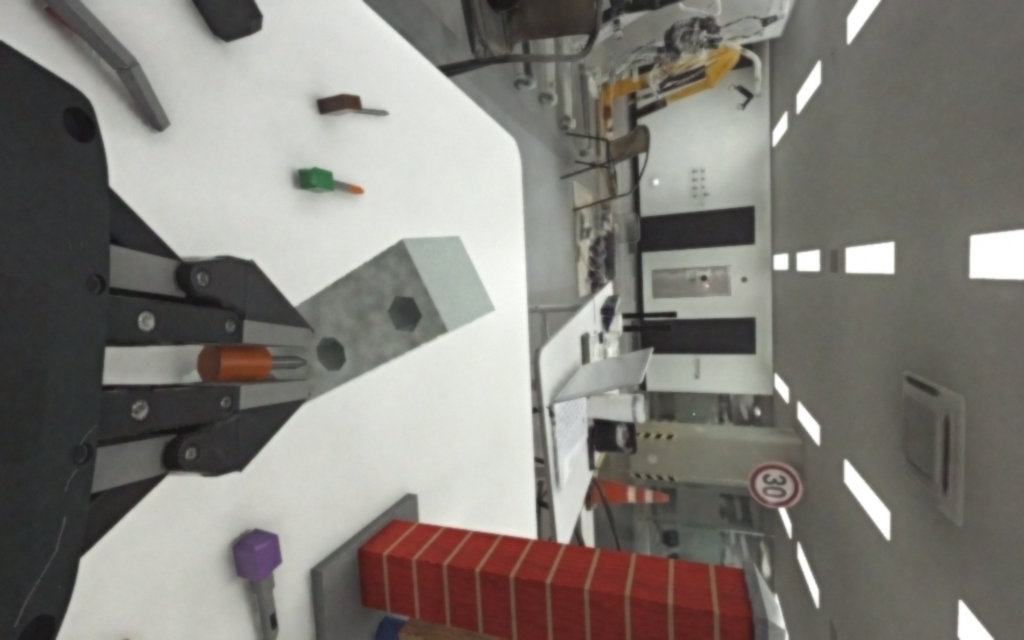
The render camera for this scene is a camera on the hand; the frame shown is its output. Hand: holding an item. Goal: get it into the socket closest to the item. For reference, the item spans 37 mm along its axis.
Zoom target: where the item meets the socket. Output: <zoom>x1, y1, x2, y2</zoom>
<zoom>190, 280, 410, 500</zoom>
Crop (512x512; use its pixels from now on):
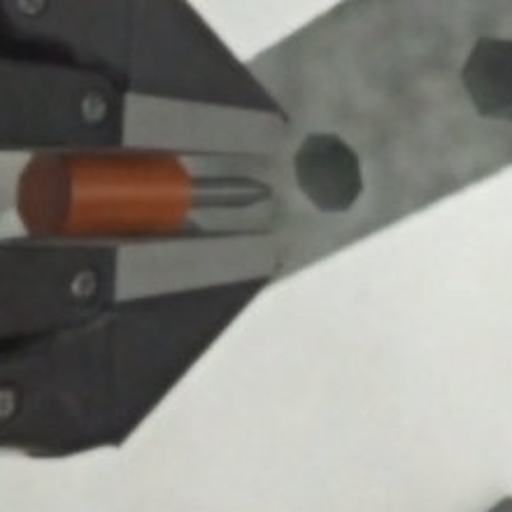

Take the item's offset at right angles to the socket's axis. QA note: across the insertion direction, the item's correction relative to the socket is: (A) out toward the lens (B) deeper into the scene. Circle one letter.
A

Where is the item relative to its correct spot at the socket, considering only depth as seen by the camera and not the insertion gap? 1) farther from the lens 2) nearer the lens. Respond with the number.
1

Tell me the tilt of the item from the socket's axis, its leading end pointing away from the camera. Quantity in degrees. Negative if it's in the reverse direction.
-1

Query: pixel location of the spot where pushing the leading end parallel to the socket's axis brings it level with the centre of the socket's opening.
(286, 185)

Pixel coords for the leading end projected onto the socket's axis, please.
(311, 178)

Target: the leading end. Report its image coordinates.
(269, 191)

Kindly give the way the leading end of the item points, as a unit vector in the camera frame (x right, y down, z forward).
[0.43, 0.07, 0.90]

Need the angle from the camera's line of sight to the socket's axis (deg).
43 degrees

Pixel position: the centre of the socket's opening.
(327, 172)

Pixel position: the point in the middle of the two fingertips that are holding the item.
(182, 194)

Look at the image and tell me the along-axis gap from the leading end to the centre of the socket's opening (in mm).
3.8 mm
